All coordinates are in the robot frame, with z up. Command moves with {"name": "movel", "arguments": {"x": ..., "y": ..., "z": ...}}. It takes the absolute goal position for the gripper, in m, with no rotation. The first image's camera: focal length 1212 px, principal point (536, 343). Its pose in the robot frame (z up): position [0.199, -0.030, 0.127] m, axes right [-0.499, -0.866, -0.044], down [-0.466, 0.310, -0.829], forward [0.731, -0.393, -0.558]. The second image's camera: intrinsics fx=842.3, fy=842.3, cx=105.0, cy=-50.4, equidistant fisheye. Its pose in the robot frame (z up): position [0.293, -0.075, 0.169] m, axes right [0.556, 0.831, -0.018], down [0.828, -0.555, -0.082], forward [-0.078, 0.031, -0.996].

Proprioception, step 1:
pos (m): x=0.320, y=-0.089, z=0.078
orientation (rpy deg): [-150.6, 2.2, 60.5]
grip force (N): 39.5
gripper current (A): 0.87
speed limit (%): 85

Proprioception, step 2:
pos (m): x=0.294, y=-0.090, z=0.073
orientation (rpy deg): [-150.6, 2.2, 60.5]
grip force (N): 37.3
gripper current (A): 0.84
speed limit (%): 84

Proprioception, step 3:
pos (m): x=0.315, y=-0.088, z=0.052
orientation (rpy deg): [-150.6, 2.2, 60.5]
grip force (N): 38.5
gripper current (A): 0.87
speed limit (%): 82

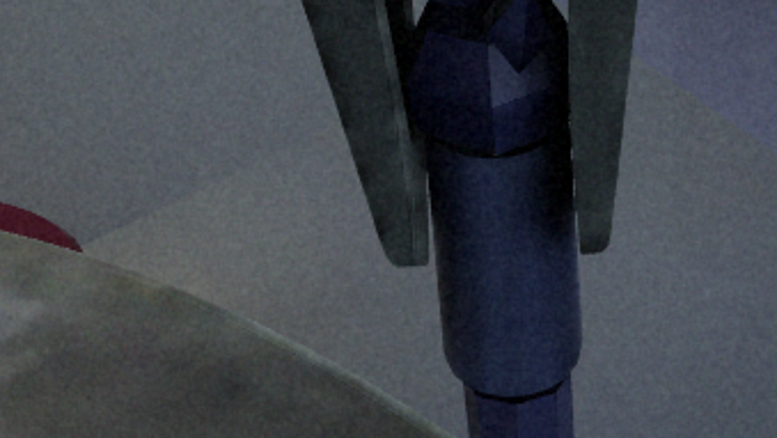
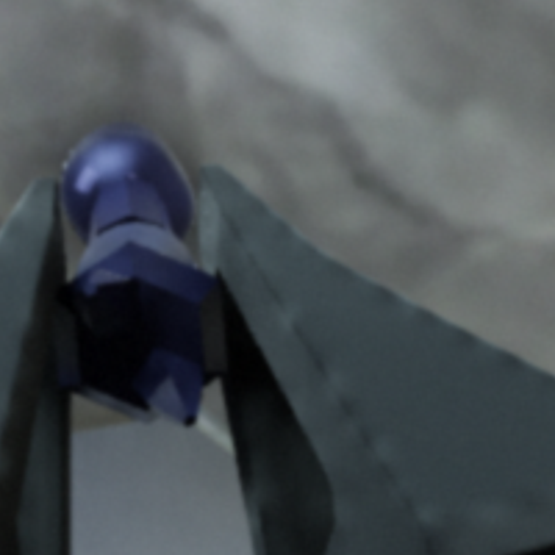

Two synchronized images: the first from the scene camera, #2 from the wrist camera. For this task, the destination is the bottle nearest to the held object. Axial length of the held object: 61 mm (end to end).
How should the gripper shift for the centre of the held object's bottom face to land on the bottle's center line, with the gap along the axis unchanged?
{"name": "movel", "arguments": {"x": 0.312, "y": -0.087, "z": 0.052}}
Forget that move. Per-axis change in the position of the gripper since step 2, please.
x=0.021, y=0.002, z=-0.021
